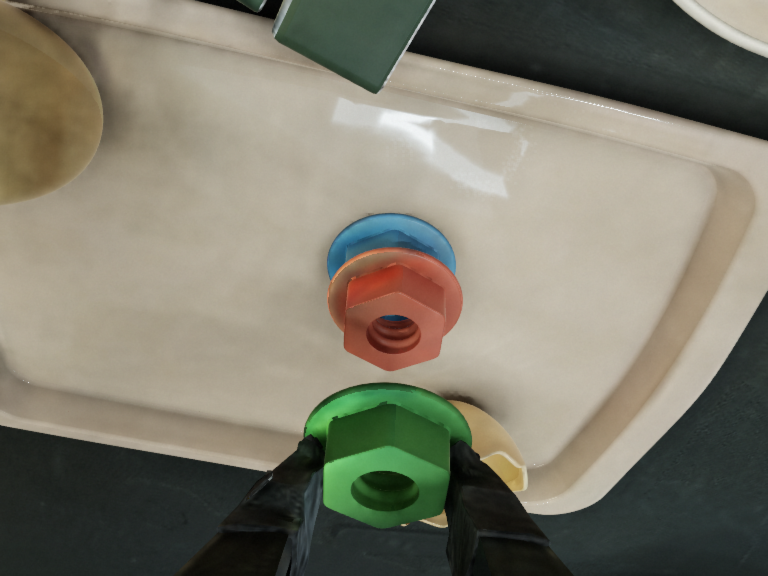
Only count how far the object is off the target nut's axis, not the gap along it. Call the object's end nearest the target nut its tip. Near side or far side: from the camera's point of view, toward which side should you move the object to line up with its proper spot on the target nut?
Far side
